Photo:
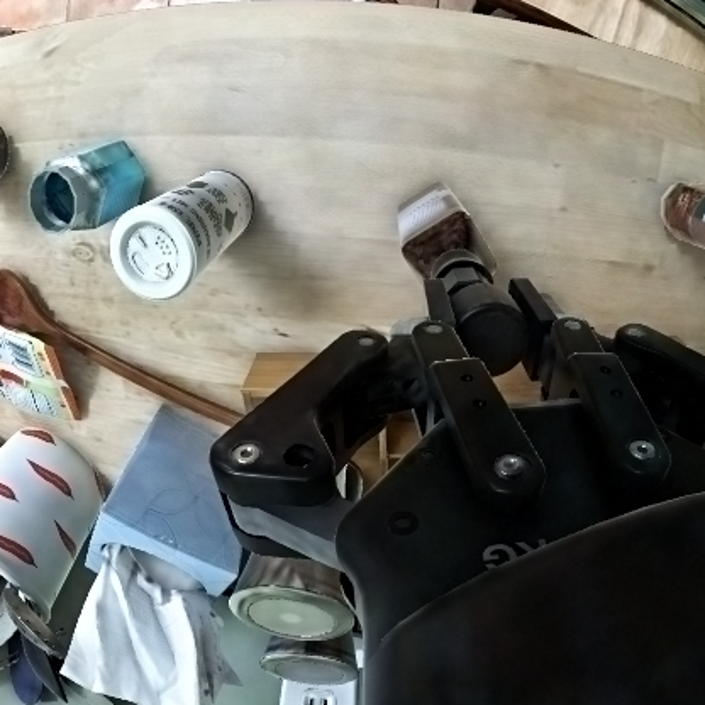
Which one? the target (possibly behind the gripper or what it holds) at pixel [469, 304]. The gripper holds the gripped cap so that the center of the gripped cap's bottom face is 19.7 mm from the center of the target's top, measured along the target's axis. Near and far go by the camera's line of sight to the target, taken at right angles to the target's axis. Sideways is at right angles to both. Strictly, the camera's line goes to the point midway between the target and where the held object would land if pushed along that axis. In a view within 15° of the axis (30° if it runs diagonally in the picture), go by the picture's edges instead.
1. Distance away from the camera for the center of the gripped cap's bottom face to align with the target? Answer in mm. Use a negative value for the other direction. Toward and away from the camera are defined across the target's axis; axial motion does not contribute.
+3.5

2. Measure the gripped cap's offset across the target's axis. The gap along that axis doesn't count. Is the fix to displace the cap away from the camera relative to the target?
Yes
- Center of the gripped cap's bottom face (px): (480, 318)
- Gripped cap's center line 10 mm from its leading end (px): (485, 331)
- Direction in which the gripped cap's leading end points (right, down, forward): [0.00, -0.37, 0.93]
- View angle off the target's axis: 27 degrees
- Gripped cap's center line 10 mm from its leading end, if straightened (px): (485, 331)
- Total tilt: 0 degrees
